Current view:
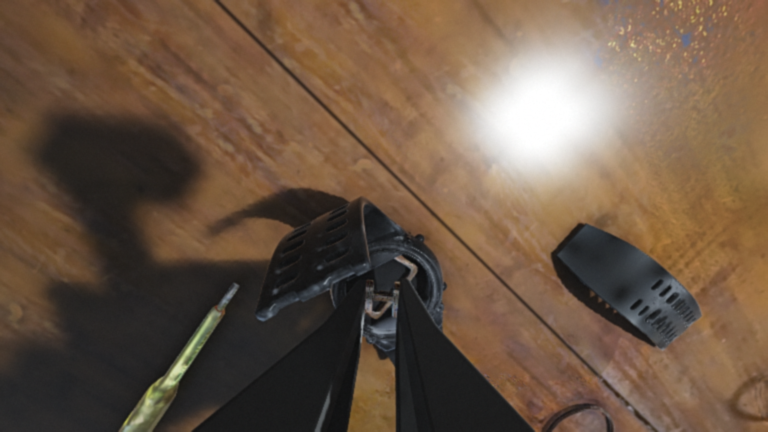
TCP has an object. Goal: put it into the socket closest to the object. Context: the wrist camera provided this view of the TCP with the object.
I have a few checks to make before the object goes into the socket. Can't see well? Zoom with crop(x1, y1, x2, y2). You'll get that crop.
crop(260, 200, 470, 410)
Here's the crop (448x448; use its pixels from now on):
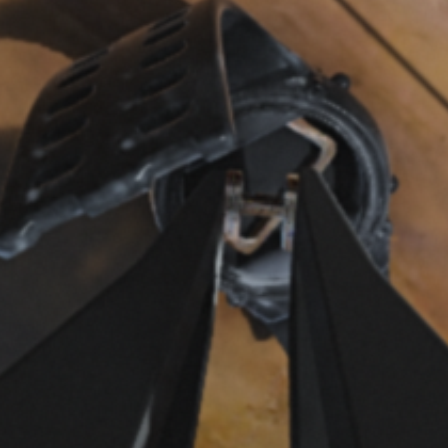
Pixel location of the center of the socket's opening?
[274, 200]
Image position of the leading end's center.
[262, 204]
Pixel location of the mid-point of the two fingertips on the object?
[260, 197]
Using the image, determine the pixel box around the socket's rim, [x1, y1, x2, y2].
[180, 112, 366, 282]
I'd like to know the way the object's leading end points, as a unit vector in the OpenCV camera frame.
[0.05, -0.32, 0.95]
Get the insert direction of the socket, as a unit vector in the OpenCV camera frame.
[-0.06, -0.25, 0.97]
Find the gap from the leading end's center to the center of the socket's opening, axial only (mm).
7.5 mm
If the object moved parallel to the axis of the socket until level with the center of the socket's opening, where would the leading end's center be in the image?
[260, 184]
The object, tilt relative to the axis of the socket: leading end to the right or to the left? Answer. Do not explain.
Right
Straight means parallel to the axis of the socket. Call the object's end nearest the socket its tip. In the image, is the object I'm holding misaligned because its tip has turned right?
Yes
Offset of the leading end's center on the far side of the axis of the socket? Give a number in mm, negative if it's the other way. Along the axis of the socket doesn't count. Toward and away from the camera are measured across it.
-3.6
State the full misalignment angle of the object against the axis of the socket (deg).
8°
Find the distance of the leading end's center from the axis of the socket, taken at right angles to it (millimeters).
4.2 mm
